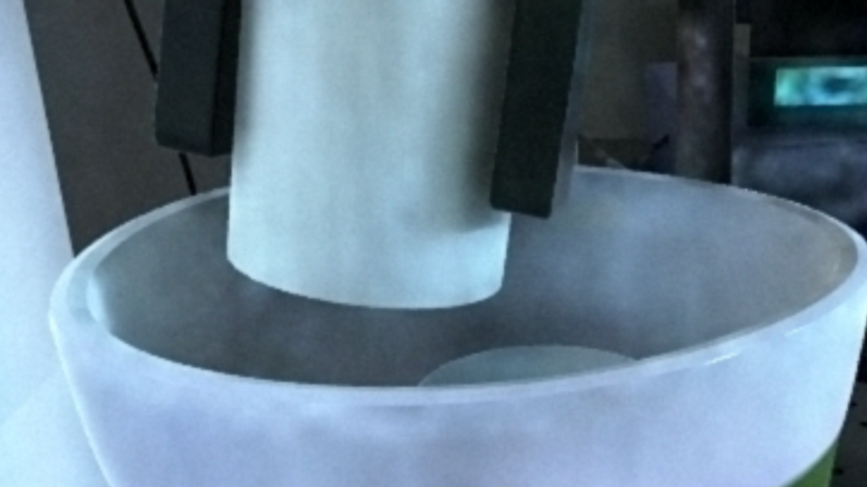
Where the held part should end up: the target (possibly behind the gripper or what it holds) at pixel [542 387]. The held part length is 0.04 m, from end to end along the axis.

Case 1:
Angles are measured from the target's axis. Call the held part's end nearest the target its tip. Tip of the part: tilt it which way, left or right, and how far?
10° to the right

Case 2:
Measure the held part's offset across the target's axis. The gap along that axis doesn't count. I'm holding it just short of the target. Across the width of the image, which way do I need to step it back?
To the right.

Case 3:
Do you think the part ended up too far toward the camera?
No

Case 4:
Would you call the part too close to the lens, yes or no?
No

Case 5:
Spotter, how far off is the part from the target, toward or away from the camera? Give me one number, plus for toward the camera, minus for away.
-3.4 mm

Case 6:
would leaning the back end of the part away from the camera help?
no
